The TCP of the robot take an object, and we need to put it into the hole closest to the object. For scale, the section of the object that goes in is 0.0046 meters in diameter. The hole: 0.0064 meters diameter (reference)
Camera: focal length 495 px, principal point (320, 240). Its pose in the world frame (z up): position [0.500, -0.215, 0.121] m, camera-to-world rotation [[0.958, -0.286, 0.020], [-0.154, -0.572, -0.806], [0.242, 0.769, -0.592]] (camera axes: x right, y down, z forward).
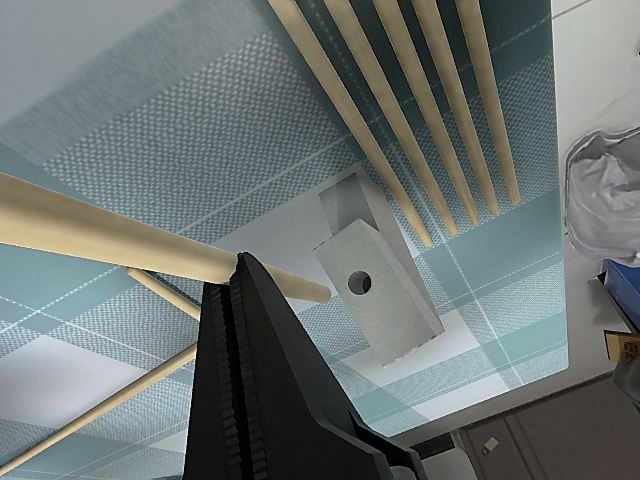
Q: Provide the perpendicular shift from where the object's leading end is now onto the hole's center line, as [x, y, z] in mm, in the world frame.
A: [5.1, 2.2, -1.3]
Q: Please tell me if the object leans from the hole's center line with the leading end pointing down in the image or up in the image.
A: down
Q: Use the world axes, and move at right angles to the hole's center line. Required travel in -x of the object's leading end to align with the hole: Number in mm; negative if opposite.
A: -5.1
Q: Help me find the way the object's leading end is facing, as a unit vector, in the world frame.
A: [0.29, -0.90, -0.32]
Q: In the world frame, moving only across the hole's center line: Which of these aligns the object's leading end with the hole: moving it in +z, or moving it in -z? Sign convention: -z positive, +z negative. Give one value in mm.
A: 1.3
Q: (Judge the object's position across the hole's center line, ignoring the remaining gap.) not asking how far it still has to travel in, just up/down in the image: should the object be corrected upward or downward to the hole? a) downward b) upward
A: b
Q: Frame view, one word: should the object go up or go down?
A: up
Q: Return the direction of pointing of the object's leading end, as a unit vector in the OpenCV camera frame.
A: [0.34, 0.19, 0.92]
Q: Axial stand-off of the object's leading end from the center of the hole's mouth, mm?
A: Unclear when looking along the axis: roughly 5 to 19 mm. A side view would settle it.
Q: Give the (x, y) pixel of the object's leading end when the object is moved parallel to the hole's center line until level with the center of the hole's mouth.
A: (343, 296)
